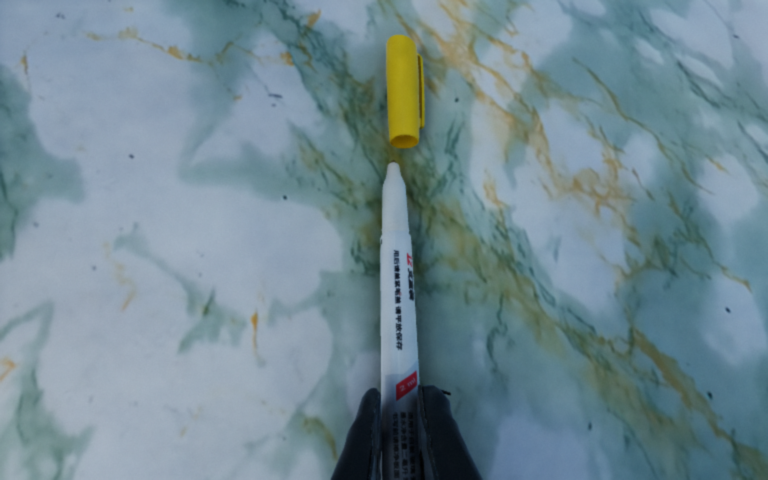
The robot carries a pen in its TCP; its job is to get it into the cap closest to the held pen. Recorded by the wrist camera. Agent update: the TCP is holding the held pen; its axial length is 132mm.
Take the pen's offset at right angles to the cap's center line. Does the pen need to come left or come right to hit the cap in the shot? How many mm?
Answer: Right, 4.3 mm
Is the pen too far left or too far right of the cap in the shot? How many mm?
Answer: Left, 4.3 mm
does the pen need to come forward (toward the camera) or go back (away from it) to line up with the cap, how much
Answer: forward, 3.7 mm
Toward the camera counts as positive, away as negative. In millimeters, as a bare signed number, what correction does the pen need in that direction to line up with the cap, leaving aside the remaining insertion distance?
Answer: 3.7
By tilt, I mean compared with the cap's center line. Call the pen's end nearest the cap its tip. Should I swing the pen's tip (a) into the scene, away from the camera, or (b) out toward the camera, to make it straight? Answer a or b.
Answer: b
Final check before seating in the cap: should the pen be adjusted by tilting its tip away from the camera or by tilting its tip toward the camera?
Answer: It should be adjusted by tilting its tip 15° toward the camera.
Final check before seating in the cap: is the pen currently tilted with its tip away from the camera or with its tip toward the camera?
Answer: It is tilted with its tip 15° away from the camera.
